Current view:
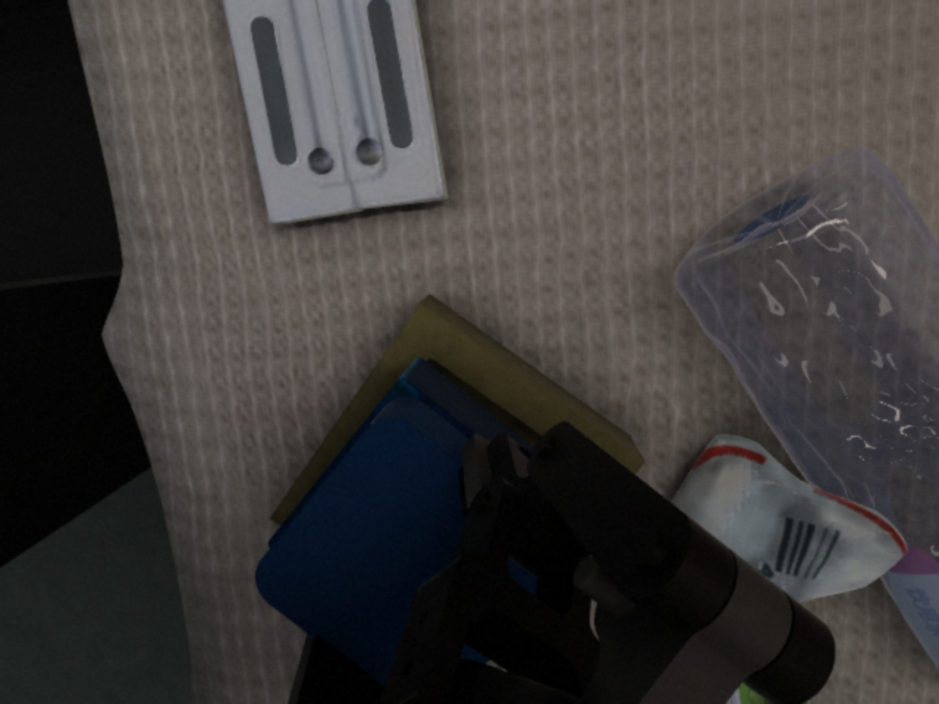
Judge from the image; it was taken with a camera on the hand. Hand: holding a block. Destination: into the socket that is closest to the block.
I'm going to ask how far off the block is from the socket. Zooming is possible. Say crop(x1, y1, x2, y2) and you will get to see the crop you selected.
crop(140, 124, 720, 704)
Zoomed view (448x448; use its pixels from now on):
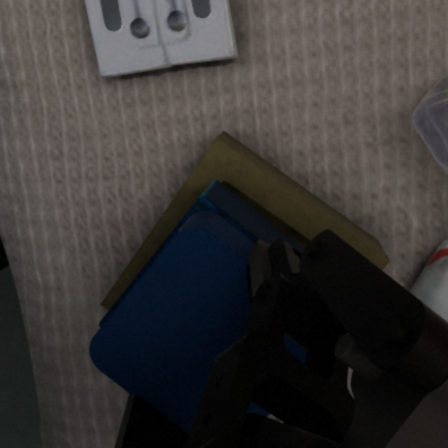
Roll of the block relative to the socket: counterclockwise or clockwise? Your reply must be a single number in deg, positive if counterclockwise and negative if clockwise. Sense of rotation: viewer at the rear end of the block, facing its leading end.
-3
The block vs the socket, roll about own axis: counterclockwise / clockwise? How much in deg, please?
Clockwise, 3 deg
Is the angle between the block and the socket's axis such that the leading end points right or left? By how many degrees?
Right, 1 deg
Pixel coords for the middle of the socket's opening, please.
(242, 282)
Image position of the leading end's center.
(228, 282)
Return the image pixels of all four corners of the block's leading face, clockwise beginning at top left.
(215, 178), (334, 273), (240, 380), (125, 290)
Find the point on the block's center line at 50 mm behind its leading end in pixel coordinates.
(210, 334)
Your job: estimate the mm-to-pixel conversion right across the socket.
2.3
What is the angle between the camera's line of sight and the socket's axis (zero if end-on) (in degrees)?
22 deg
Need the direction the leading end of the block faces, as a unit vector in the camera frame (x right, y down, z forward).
[0.07, -0.15, 0.99]
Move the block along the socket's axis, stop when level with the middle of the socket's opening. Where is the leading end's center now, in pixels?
(229, 279)
